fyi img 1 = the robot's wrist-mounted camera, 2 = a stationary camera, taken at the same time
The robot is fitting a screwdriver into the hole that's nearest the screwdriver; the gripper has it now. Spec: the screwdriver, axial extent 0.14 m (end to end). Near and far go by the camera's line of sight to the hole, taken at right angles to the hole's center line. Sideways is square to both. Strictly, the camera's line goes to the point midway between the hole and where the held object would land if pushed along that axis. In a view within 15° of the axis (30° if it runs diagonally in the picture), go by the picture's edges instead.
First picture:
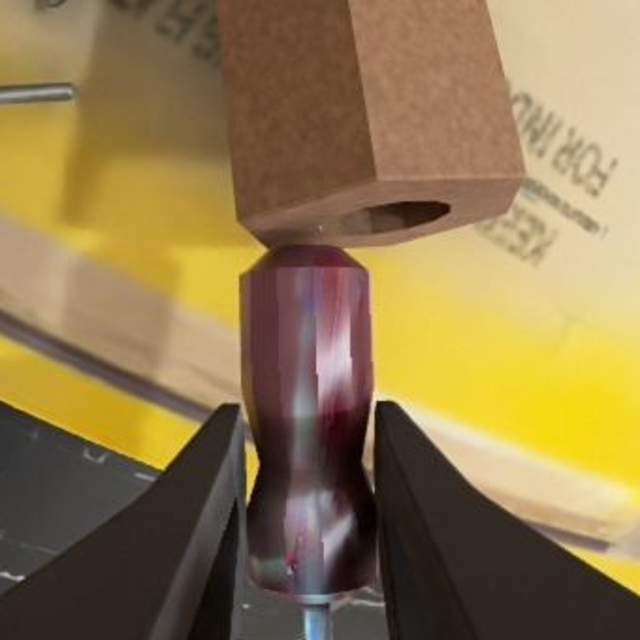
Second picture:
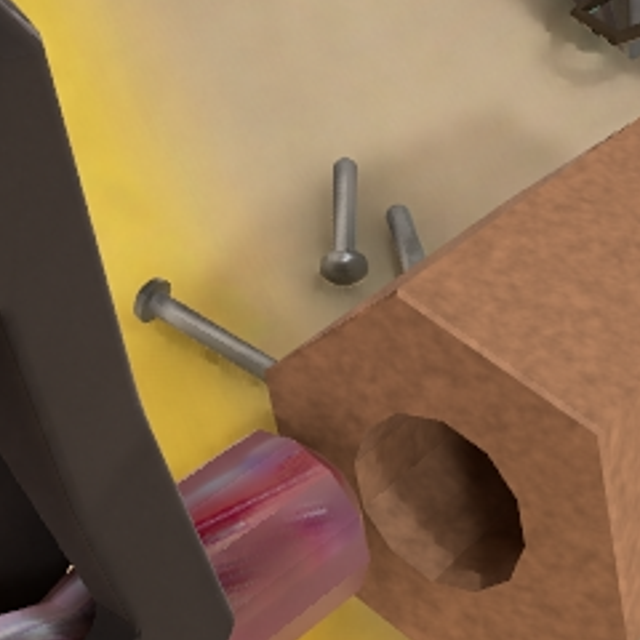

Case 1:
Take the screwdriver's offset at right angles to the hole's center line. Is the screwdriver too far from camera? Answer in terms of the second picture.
Yes
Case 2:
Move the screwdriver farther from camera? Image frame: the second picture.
No
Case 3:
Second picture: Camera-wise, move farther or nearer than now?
Nearer
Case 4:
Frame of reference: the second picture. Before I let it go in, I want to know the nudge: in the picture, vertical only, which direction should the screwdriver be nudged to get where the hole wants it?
Down
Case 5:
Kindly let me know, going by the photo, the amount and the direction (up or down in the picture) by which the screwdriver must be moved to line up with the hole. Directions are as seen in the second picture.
Down, 8.5 mm
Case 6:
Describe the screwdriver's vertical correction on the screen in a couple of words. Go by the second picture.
Move it down
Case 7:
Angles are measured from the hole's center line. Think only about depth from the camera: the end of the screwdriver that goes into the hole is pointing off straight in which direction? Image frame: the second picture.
Toward the camera
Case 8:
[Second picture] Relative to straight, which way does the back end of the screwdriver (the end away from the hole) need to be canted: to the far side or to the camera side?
Camera side
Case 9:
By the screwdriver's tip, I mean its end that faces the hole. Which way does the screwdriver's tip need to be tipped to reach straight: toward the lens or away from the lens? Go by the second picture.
Away from the lens, by 6°.
